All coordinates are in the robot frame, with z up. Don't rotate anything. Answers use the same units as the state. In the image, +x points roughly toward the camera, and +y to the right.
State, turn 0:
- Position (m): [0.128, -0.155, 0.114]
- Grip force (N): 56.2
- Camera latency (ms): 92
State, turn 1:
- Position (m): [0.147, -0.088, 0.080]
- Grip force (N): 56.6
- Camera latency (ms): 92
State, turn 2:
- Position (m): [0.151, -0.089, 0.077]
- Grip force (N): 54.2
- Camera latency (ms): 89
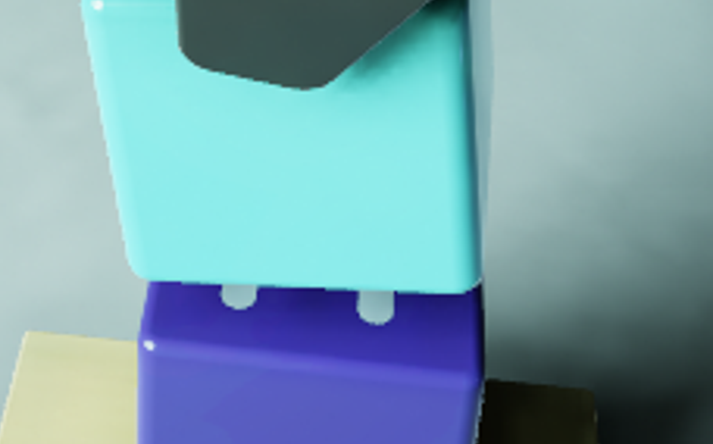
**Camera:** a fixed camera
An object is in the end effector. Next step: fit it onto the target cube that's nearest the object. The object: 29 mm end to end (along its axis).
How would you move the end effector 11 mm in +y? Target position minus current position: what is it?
[0.000, 0.011, 0.000]
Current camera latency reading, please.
89 ms
